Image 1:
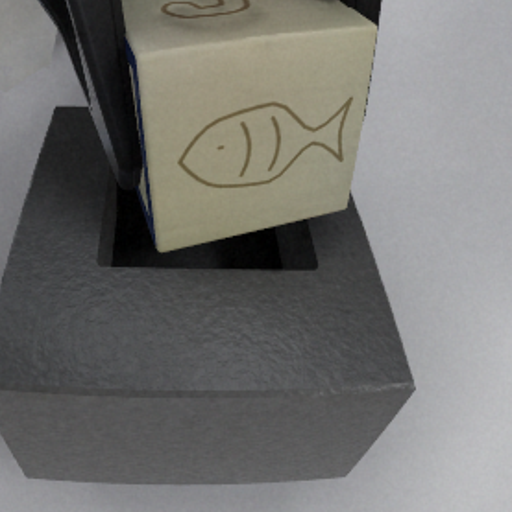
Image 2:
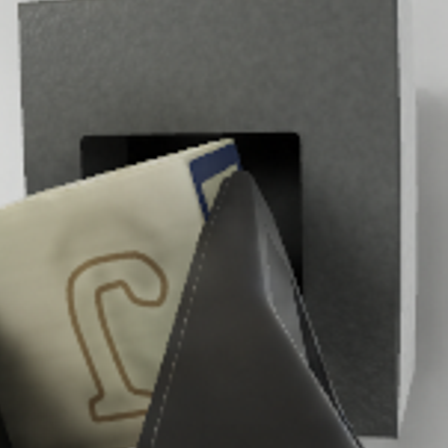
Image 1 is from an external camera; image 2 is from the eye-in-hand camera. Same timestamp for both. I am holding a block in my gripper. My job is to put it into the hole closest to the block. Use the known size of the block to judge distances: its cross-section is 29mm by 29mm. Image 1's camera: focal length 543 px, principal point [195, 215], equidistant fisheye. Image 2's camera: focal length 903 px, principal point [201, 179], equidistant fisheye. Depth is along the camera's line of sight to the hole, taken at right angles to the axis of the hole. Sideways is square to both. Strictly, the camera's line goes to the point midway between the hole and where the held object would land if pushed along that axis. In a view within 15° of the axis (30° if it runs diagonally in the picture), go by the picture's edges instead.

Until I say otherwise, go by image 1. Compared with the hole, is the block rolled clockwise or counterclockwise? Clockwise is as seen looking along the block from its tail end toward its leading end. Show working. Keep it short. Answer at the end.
Across its leading end, its midline runs from [135, 190] to [307, 155]
Matched to the hole, that would run from [133, 175] to [314, 168]
So it's rolled about 15° counterclockwise
Final answer: Counterclockwise
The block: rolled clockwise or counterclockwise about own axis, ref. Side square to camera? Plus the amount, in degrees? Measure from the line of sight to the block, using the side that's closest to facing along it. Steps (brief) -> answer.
Across its leading end, its midline runs from [135, 190] to [307, 155]
Square to the camera, that would run from [134, 171] to [315, 172]
So it's rolled about 19° counterclockwise
Final answer: 19 degrees counterclockwise
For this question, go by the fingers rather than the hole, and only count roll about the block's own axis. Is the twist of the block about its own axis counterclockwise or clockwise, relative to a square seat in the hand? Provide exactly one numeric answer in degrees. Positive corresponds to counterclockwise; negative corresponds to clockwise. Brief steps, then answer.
Across its leading end, its midline runs from [135, 190] to [307, 155]
Square in the fingers, that would run from [134, 188] to [308, 157]
So it's rolled about 2° counterclockwise
Final answer: 2
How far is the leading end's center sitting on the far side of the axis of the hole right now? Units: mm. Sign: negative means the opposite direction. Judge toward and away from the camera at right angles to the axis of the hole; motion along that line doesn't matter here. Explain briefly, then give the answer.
Image 1: leading end at [225, 171], hole at [205, 195]
Image 2: leading end at [162, 268], hole at [189, 247]
Let g be the gap along the axis, d the offset away from image 1's camera, and s the offset to the right in image 1
s ≈ 2.7 mm
In image 1 it looks 4.0 mm out along the axis: 0.76 g + 0.65 d - 0.01 s = 4.0
In image 2 it looks 0.6 mm across the axis (down is positive): 0.8 d - 0.61 s = 0.6
Solving: g = 2.9 mm, d = 2.8 mm
Final answer: 2.8
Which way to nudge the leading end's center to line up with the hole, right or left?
Left
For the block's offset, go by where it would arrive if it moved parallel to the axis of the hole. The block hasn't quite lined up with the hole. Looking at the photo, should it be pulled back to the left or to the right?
It should be pulled back to the left.
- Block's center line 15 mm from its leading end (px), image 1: [225, 89]
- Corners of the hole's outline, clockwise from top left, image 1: [114, 136], [286, 142], [319, 270], [95, 266]
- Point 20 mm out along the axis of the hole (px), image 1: [215, 83]
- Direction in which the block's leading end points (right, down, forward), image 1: [0.03, 0.74, 0.67]
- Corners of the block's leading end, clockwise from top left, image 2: [35, 193], [234, 136], [294, 344], [96, 387]
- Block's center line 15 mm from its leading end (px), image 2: [131, 294]
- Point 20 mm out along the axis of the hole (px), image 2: [137, 277]
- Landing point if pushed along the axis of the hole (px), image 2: [168, 264]
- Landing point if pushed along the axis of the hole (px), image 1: [223, 185]
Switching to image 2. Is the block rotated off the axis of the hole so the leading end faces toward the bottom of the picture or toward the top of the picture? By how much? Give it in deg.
3 degrees up
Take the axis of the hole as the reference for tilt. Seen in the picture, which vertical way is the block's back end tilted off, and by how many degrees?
Down, 3°
